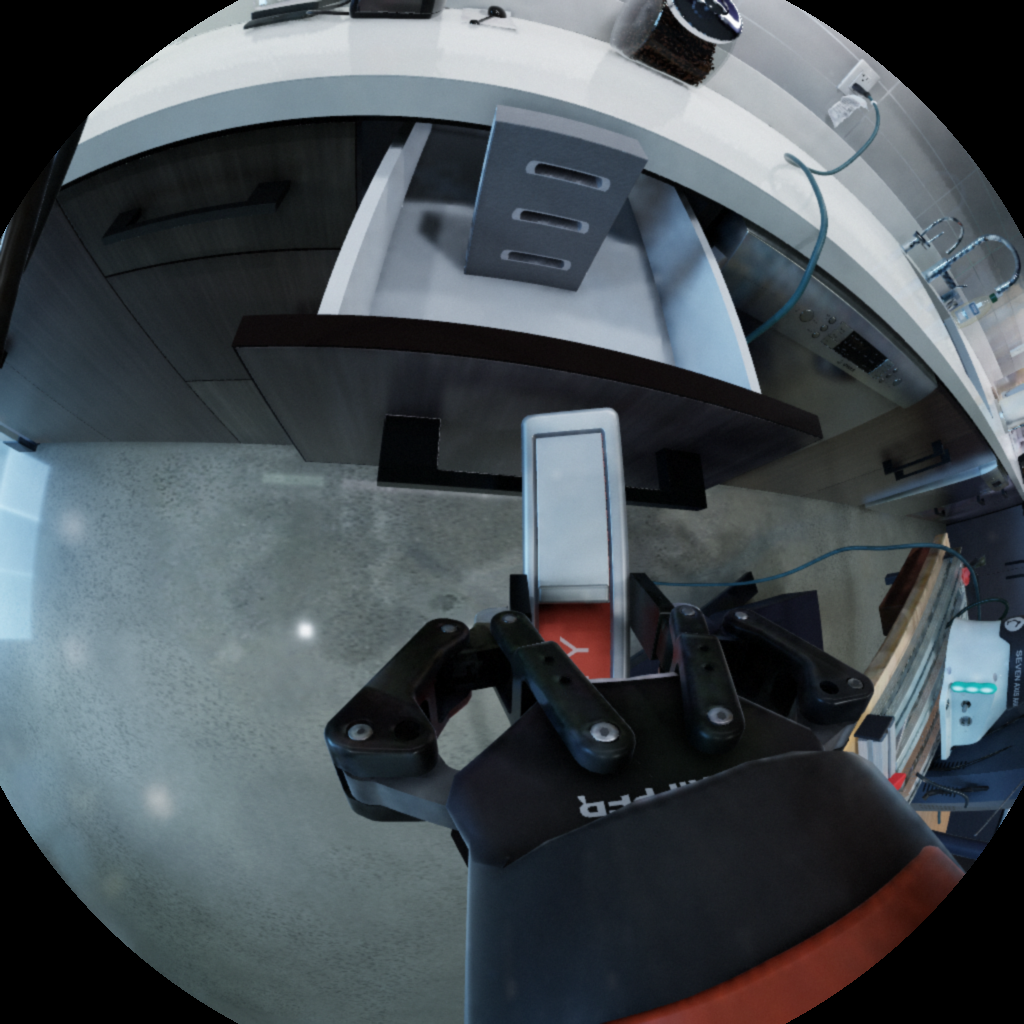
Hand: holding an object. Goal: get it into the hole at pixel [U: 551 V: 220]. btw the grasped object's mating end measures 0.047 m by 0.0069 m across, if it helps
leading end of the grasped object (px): [568, 411]
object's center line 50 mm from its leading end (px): [573, 514]
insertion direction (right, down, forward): [0.00, -0.97, 0.23]
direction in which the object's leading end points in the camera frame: [0.00, -0.98, 0.20]
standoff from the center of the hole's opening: 187.3 mm
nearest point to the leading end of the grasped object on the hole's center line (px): [569, 431]
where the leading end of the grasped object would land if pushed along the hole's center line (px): [549, 196]
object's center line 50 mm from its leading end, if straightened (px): [573, 513]
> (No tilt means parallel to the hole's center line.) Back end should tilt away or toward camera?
toward
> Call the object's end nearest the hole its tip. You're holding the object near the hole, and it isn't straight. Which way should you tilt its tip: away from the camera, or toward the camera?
away
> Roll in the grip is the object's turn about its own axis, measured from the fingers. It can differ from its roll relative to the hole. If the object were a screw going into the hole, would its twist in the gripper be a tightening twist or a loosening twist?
It would be a loosening twist of 17 degrees.
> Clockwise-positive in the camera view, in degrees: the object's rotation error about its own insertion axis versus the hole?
-28°
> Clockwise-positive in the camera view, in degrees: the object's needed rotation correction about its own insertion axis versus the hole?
28°
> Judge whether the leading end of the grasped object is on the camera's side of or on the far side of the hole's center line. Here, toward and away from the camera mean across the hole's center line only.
camera's side
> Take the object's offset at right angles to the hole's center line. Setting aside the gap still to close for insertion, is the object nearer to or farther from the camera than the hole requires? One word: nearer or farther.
nearer
